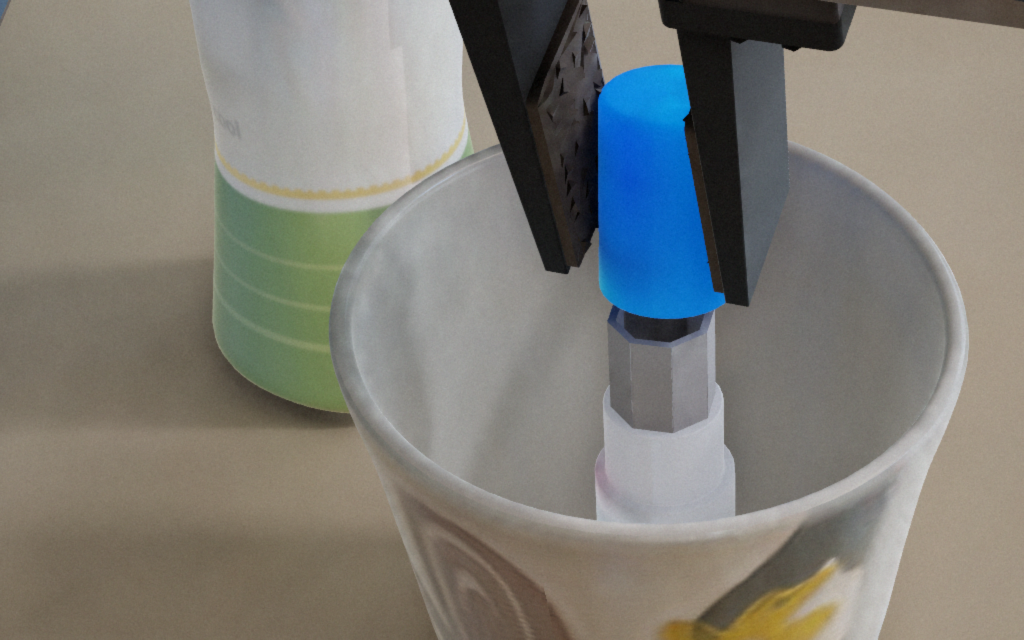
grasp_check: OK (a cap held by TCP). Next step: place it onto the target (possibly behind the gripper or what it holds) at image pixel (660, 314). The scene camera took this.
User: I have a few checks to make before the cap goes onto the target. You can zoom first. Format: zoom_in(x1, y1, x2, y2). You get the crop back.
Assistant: zoom_in(520, 0, 950, 430)
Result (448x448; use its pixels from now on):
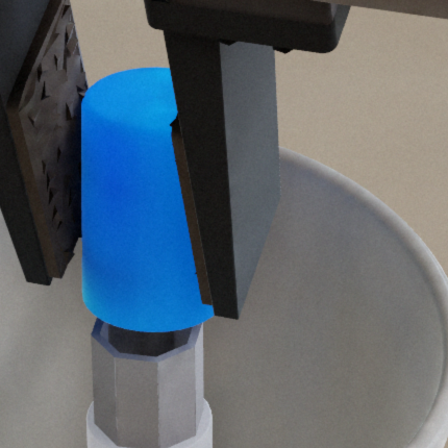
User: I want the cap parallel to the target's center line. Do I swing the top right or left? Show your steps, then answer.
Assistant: Bottom at (153, 295)
30 mm back along its center line: (155, 136)
If it were straight, that would be at (150, 147)
The difference has a component of 5.4 px right
At about 6.2 px/mm, that's 5.4 / 6.2 = 0.9 mm
Its top leans asin(0.9 / 30) = 2° that way, so its bottom points left
=> Left
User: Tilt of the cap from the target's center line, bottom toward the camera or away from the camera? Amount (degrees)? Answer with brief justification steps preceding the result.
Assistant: If it were straight, the cap would be seen about 53° from end-on
It's seen about 59° from end-on
Its top leans 59 - 53 = 6° away from the camera, so its bottom points toward the camera
=> 6° toward
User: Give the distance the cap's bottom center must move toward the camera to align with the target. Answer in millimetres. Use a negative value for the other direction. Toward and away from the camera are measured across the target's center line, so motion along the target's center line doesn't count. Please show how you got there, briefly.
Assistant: Bottom at (153, 295), target at (146, 327)
Gap along the axis ≈ 3.0 mm
Pushed straight on, it lands at (154, 309)
Its miss has a component of 17.6 px away from the camera
Scale that way ≈ 3.66 px/mm
Offset = 17.6 / 3.66 = 4.8 mm
=> 4.8
